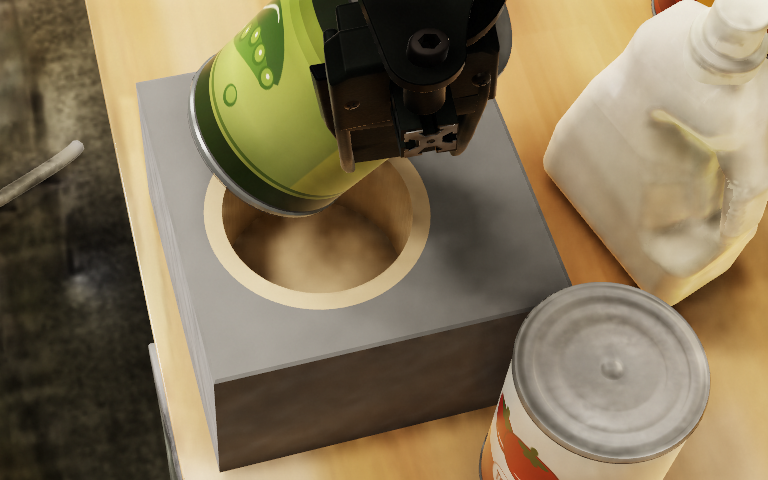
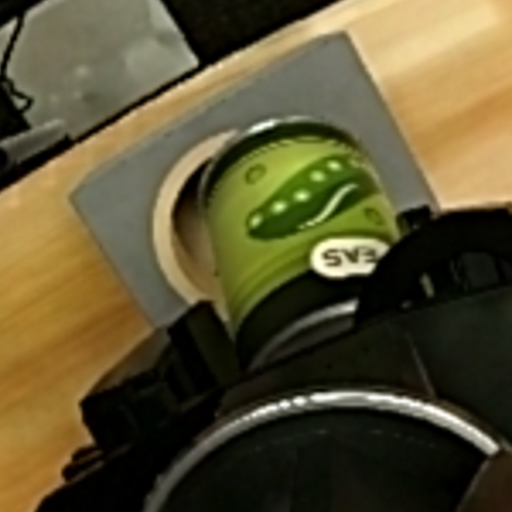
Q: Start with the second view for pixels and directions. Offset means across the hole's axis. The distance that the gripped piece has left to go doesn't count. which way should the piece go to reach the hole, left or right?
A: left

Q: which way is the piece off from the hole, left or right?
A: right

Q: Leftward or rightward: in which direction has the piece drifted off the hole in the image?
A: Rightward

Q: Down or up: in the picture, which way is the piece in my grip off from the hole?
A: up

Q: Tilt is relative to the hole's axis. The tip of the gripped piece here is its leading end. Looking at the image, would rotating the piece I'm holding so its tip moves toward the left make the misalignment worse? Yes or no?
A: Yes

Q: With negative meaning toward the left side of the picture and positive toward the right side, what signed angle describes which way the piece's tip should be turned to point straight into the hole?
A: +7°

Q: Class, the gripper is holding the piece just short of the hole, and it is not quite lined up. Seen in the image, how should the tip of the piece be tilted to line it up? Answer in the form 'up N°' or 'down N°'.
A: down 32°

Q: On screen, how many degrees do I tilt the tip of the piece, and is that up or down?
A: 32°, down
